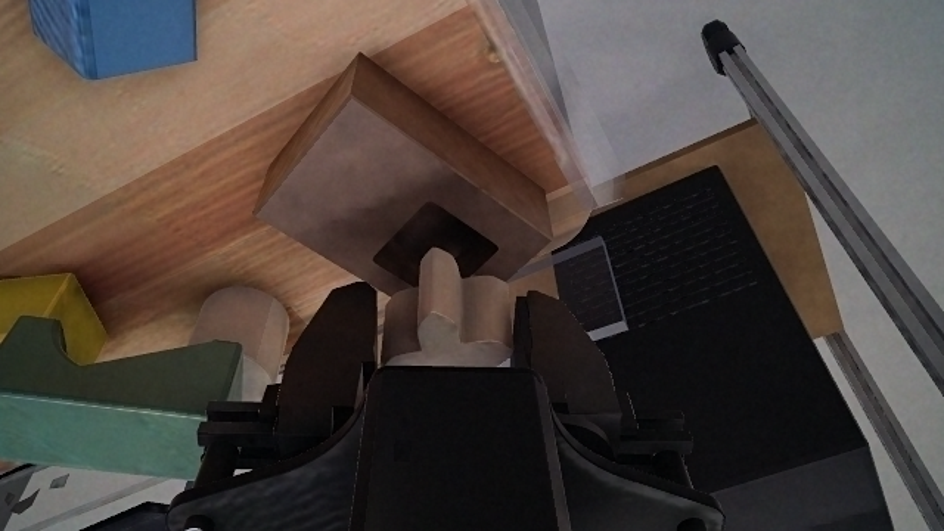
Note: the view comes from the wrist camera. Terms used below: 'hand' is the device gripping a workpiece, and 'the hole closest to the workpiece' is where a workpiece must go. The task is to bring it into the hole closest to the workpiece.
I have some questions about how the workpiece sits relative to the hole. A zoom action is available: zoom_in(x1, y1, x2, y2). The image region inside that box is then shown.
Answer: zoom_in(320, 180, 560, 420)
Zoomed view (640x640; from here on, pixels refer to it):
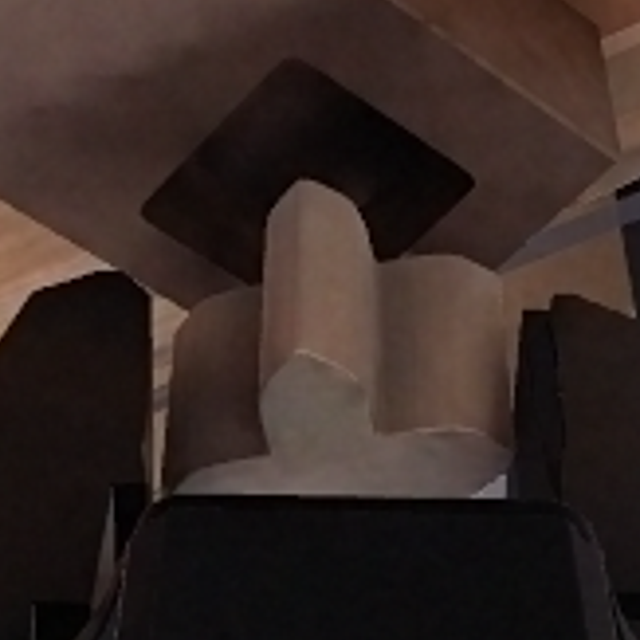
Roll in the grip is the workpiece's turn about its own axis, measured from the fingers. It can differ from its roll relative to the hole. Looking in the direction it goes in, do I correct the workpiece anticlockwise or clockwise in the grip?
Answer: anticlockwise
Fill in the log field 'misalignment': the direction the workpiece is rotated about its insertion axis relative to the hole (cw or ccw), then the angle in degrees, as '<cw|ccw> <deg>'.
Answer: ccw 7
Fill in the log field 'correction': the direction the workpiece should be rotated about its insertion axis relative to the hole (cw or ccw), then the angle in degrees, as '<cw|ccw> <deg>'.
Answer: cw 7
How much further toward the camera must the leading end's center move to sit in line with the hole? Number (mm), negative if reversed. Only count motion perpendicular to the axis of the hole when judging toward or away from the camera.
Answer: 6
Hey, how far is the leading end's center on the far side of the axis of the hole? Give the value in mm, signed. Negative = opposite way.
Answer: 6
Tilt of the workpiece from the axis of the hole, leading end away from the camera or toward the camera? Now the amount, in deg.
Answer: toward, 1°
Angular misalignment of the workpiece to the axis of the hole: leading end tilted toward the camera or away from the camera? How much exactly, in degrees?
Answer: toward, 1°
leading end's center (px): (335, 307)
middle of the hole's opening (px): (306, 197)
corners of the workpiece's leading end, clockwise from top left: (300, 171), (507, 276), (367, 429), (168, 337)
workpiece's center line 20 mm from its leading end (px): (335, 450)
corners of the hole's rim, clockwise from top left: (290, 50), (482, 181), (321, 329), (132, 213)
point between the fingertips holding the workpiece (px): (335, 380)
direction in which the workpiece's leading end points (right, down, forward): [-0.02, -0.63, 0.78]
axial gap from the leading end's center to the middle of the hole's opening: 11 mm
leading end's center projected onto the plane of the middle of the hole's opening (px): (336, 240)
